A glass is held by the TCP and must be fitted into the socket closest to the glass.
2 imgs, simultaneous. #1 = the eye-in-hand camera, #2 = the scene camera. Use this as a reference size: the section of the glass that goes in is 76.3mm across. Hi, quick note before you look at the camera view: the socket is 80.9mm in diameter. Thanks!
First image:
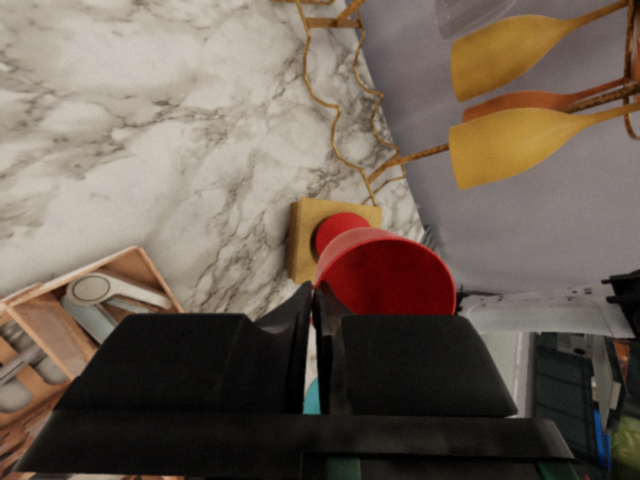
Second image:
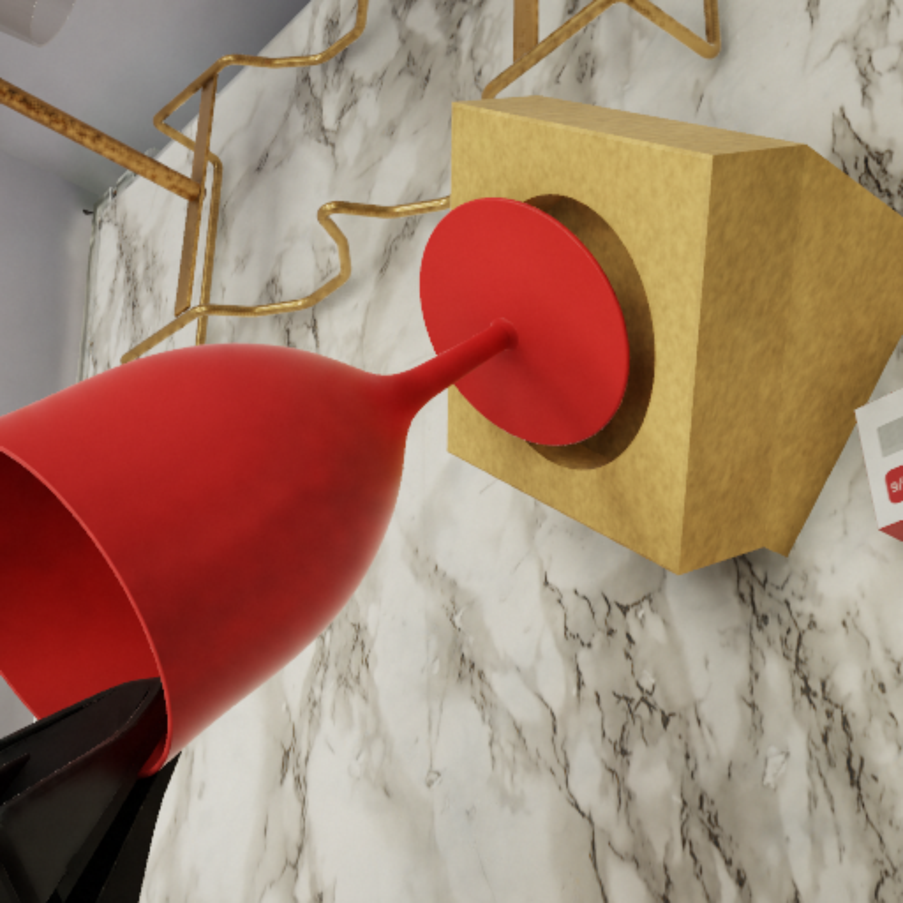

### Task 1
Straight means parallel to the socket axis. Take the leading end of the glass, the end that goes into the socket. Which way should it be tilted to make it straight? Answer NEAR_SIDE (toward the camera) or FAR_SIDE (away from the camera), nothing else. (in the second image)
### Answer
NEAR_SIDE
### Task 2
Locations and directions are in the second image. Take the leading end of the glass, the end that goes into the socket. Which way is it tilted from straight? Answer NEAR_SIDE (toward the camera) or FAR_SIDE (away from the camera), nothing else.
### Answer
FAR_SIDE
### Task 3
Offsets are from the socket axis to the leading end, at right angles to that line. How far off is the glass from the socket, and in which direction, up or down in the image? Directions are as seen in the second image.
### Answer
5.1 mm up
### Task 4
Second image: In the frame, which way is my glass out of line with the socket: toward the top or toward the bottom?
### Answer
top
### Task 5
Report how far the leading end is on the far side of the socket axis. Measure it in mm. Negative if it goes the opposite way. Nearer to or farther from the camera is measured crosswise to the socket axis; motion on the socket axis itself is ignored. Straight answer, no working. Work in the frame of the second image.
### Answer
2.6
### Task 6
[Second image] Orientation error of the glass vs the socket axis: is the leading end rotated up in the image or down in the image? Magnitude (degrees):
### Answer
14.4° up
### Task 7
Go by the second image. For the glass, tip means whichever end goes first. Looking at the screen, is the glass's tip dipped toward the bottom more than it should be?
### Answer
No
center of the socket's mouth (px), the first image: [339, 244]
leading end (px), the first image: [345, 241]
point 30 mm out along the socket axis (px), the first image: [347, 245]
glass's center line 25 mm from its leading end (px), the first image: [347, 246]
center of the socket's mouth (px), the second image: [559, 334]
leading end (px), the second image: [521, 324]
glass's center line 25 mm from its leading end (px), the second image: [465, 357]
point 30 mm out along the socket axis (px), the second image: [476, 350]
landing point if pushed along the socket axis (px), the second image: [551, 318]
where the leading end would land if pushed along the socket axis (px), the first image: [342, 241]
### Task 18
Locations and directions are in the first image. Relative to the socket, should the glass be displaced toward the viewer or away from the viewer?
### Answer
Toward the viewer
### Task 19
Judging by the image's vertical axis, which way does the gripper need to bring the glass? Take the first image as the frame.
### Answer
Down
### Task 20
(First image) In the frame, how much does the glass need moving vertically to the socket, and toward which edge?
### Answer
4.1 mm, toward the bottom edge
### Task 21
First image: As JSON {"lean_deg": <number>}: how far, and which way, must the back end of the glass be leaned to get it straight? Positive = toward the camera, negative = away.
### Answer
{"lean_deg": -10.8}
